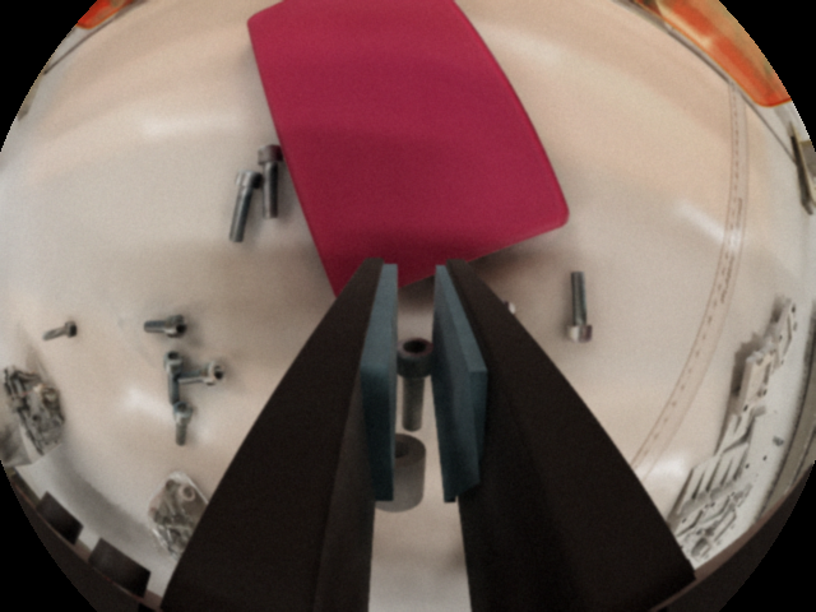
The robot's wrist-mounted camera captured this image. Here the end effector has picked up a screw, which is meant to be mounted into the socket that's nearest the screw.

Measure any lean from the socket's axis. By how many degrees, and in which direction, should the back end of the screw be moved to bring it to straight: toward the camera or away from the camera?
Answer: 15.9°, away from the camera

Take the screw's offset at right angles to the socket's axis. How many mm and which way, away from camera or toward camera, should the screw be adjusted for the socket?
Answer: 8 mm toward the camera.

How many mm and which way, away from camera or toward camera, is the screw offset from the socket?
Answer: 8 mm away from the camera.

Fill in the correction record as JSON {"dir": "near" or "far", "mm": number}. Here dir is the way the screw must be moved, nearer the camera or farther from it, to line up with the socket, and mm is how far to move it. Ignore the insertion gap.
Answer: {"dir": "near", "mm": 8}

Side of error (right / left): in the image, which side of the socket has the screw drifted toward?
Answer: Right
